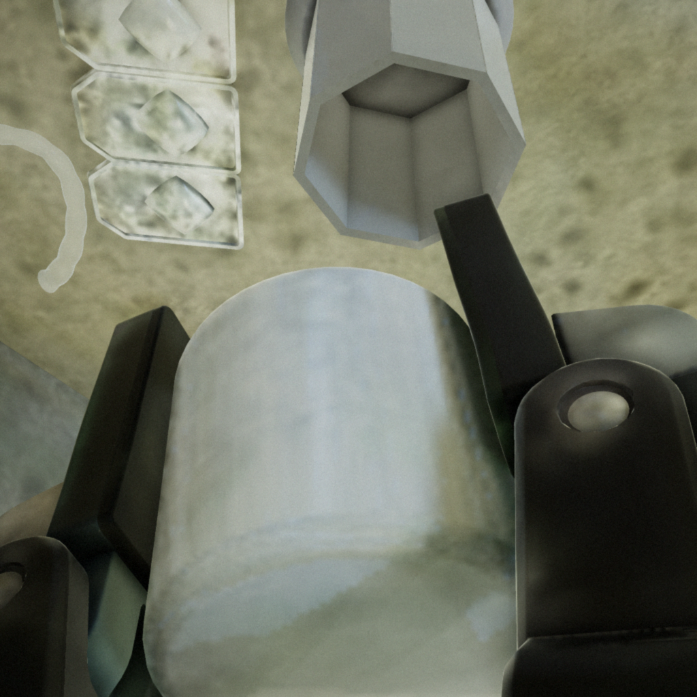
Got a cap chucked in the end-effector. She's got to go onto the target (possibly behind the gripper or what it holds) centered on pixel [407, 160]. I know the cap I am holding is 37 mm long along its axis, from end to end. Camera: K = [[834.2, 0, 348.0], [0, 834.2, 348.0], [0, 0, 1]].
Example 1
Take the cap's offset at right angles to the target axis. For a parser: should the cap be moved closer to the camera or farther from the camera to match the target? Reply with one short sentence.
It should be moved closer to the camera.
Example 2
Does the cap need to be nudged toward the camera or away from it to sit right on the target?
Toward it
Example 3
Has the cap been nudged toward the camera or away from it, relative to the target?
Away from it
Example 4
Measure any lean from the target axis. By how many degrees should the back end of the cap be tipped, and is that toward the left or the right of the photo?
4°, toward the left.
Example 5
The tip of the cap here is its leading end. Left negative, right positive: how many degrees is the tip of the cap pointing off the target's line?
-4°
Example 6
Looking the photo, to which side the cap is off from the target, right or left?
Left
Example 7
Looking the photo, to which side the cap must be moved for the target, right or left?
Right
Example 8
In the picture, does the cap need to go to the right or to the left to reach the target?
It needs to go to the right.
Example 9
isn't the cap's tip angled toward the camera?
no
